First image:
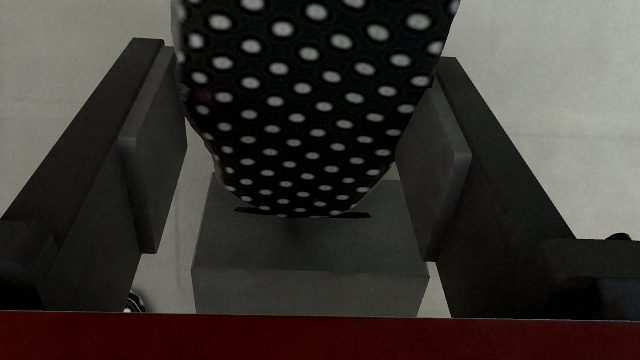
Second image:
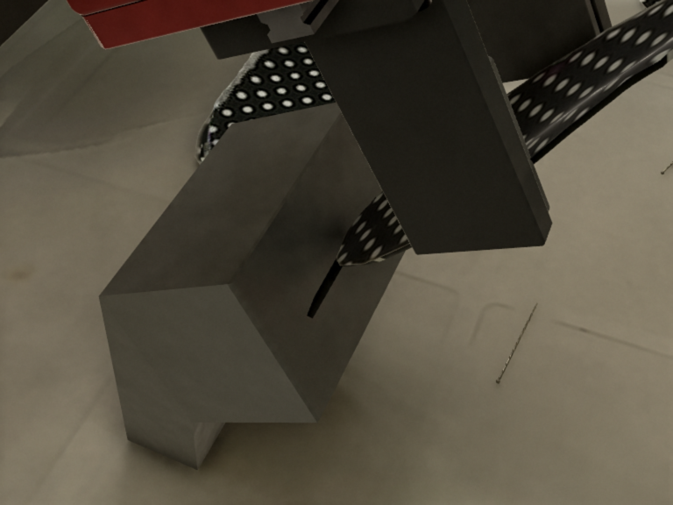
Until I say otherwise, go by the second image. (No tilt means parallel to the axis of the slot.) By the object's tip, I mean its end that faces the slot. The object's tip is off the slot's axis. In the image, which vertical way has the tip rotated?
Down
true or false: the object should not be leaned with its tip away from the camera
true
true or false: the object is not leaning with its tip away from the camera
false
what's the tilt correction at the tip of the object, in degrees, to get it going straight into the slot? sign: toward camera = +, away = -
+14°
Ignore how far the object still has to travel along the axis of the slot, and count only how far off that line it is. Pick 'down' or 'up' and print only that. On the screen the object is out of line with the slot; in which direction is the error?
up
